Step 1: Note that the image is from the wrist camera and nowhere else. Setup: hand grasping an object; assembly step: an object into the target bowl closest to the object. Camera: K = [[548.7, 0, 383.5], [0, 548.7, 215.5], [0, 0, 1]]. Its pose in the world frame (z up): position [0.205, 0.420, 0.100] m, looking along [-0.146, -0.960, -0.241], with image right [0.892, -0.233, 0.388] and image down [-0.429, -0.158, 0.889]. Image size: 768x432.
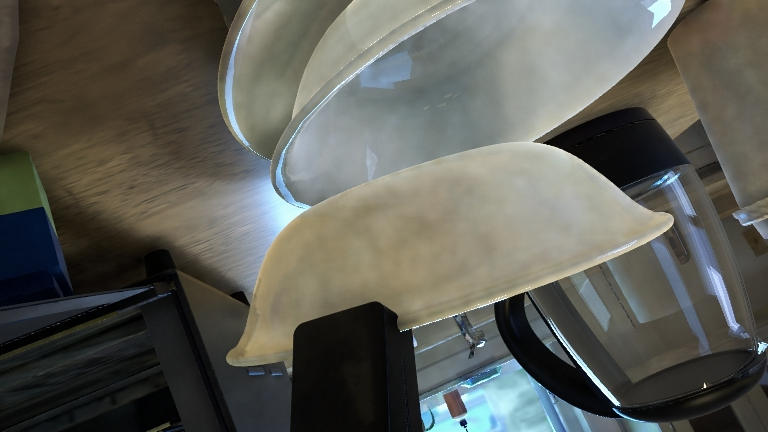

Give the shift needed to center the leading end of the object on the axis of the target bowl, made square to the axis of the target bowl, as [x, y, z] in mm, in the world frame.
[29.0, -2.8, 0.0]
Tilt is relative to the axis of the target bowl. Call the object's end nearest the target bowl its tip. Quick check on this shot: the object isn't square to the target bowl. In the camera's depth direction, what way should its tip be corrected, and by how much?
Away from the camera, 9°
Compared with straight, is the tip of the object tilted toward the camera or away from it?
The tip is tilted 9° toward the camera.
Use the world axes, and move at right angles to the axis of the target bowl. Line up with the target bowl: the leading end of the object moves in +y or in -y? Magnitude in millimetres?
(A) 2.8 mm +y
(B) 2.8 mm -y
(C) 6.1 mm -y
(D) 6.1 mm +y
B
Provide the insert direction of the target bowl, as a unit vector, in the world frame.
[0.00, 0.00, -1.00]
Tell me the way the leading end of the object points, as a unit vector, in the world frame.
[0.12, 0.15, -0.98]
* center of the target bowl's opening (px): [475, 114]
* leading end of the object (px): [407, 182]
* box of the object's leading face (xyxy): [289, 137, 526, 221]
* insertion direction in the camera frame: [-0.39, -0.89, 0.24]
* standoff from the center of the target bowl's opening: 11.5 mm
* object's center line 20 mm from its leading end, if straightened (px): [432, 238]
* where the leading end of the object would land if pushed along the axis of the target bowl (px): [393, 152]
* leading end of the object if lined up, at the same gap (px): [490, 145]
